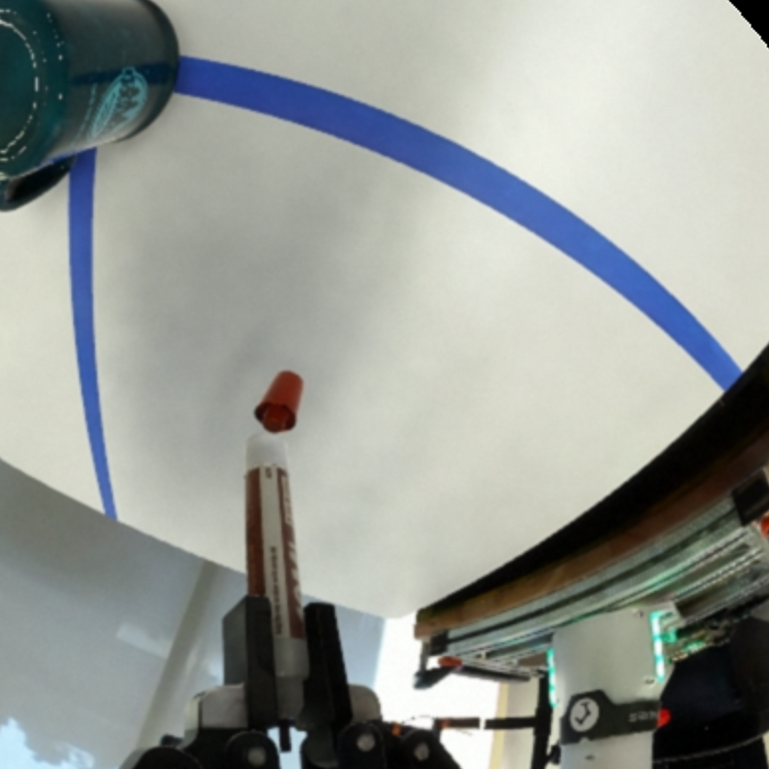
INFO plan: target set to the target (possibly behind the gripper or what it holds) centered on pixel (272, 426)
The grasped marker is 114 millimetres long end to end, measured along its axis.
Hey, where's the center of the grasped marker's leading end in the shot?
[265, 447]
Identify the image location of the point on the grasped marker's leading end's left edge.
[244, 444]
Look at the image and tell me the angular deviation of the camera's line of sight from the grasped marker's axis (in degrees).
47 deg
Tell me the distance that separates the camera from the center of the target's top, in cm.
17.3 cm
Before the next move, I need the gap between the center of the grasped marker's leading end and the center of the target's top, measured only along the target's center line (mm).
9.1 mm
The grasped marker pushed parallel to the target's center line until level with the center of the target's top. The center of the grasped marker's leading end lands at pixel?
[271, 431]
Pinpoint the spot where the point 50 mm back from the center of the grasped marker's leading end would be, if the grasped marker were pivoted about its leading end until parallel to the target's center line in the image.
[224, 555]
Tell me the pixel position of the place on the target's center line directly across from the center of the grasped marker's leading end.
[265, 442]
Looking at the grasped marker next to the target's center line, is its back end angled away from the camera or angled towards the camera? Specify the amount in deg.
towards, 8 deg
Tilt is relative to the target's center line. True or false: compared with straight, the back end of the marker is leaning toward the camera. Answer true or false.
true
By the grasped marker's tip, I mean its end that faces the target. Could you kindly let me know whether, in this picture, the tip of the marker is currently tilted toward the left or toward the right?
The tip is tilted toward the left.
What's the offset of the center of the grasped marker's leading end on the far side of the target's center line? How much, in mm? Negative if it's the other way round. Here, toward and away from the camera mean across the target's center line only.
+3.0
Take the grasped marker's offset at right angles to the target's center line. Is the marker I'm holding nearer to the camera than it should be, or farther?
It's farther than it should be.
